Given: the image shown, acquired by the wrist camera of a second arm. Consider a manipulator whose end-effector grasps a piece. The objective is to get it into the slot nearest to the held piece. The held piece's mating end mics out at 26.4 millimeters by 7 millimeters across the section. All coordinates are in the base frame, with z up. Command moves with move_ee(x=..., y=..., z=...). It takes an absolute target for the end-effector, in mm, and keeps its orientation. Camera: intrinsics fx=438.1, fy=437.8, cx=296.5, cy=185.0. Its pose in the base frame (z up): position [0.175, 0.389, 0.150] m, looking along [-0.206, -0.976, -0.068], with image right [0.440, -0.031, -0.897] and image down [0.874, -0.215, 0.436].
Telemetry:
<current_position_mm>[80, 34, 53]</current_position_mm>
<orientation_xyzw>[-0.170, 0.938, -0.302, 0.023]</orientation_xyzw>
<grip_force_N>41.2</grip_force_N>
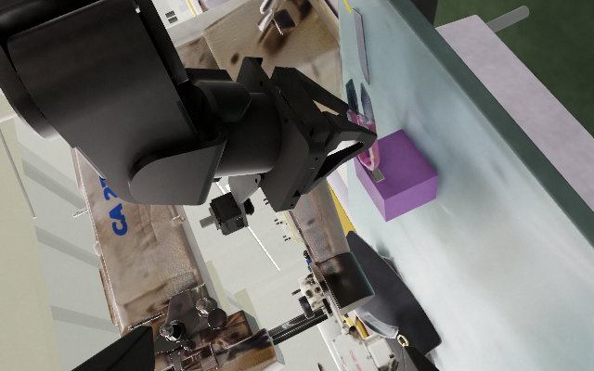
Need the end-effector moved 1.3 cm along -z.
move_ee(x=80, y=34, z=40)
